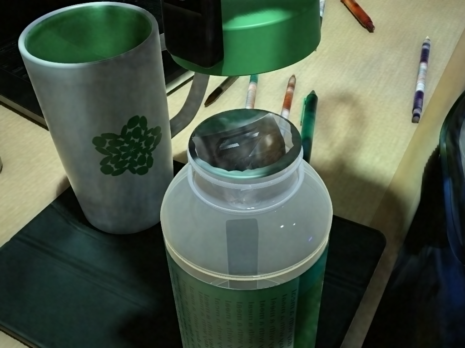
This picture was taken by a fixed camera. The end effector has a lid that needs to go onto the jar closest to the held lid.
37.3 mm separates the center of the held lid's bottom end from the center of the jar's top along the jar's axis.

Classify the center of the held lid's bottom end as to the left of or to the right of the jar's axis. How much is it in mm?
1 mm right
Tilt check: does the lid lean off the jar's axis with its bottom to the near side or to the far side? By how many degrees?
4 degrees to the near side
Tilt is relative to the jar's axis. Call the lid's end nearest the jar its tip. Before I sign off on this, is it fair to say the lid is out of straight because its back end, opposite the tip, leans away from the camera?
Yes
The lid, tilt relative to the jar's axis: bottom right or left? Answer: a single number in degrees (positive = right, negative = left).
4
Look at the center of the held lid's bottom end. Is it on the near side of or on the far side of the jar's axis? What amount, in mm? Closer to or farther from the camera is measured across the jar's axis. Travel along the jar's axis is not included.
16 mm to the far side
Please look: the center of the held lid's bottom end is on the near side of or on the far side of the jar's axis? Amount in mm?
16 mm to the far side
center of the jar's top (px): [244, 139]
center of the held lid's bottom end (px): [244, 41]
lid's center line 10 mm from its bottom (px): [242, 17]
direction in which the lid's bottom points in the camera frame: [0.10, 0.79, 0.61]
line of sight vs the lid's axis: 66 degrees
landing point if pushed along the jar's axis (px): [246, 117]
